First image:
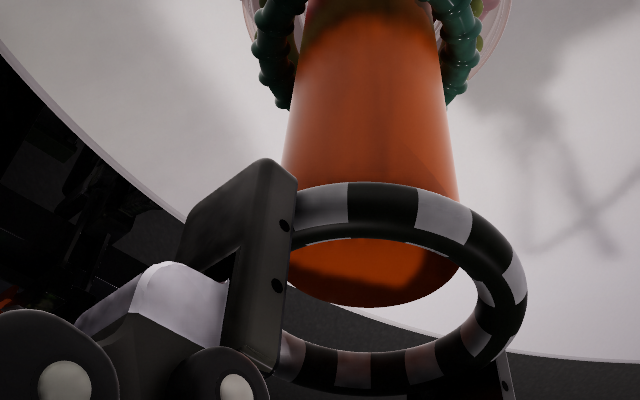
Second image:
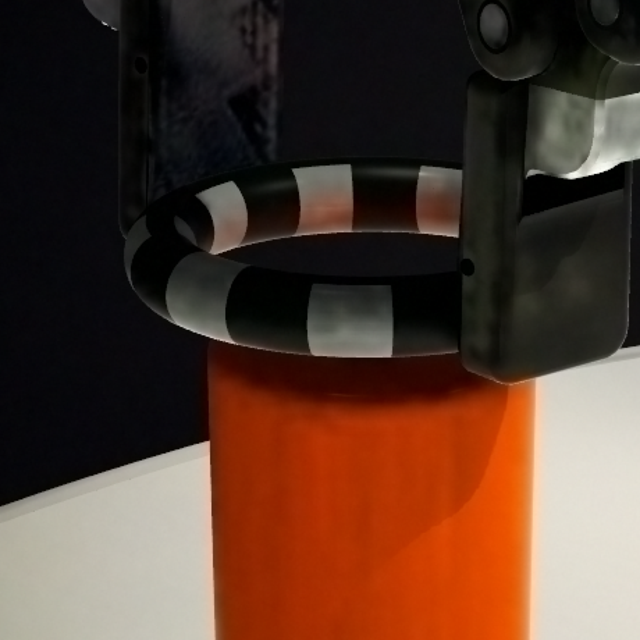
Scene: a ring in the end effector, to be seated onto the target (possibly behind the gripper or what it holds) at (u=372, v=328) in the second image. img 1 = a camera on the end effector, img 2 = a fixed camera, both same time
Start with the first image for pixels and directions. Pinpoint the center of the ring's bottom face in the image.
[364, 284]
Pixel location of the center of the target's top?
[365, 261]
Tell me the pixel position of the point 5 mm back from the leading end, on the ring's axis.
[364, 305]
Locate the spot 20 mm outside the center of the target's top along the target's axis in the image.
[364, 351]
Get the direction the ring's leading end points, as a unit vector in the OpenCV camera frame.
[0.06, -0.69, 0.72]
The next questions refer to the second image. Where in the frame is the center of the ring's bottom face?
[371, 291]
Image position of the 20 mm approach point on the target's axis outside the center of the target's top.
[372, 175]
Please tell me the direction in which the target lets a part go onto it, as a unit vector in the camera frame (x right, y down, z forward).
[-0.02, 0.93, 0.36]
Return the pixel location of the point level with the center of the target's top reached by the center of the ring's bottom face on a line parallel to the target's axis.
[371, 330]
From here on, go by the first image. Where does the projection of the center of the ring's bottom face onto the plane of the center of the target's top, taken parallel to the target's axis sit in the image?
[364, 263]
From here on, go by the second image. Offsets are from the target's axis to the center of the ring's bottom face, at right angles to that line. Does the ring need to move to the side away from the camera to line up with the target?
Yes
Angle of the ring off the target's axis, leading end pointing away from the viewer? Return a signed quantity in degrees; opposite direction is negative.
-4
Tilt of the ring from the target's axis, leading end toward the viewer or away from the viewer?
toward
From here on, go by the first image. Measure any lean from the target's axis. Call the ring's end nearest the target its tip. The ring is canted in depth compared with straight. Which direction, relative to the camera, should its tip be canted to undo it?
Toward the camera
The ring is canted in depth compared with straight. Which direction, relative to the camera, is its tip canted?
Away from the camera
